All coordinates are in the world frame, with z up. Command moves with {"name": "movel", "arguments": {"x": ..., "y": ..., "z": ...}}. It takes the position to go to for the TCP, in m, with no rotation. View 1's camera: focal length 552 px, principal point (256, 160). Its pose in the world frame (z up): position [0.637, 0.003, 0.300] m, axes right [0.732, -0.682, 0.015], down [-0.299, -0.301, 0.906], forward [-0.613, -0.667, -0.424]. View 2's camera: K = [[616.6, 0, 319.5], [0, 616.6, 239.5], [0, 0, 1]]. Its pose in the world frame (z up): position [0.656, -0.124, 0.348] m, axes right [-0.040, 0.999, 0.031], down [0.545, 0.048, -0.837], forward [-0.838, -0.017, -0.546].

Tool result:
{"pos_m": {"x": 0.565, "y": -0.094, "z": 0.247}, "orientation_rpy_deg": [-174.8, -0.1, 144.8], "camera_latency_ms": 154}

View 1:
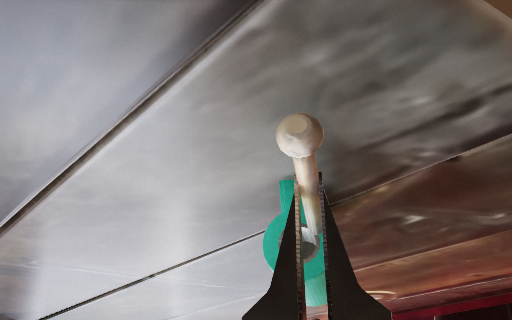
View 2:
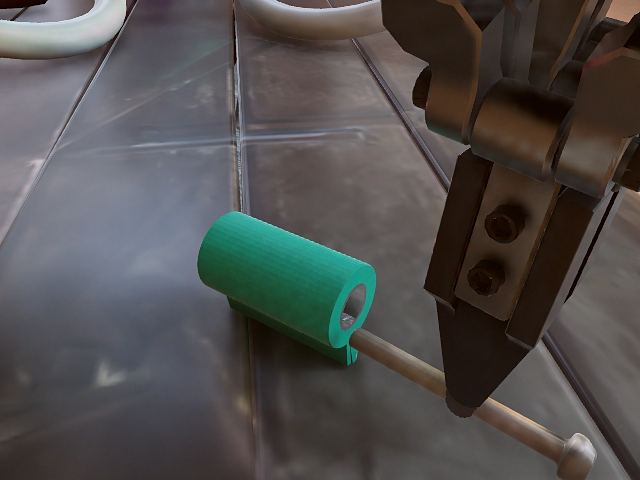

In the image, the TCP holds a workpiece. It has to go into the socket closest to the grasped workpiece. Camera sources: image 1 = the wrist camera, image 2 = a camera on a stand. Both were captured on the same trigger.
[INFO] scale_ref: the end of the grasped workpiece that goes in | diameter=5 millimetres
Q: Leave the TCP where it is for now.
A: {"name": "movel", "arguments": {"x": 0.565, "y": -0.094, "z": 0.247}}
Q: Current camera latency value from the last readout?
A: 154 ms
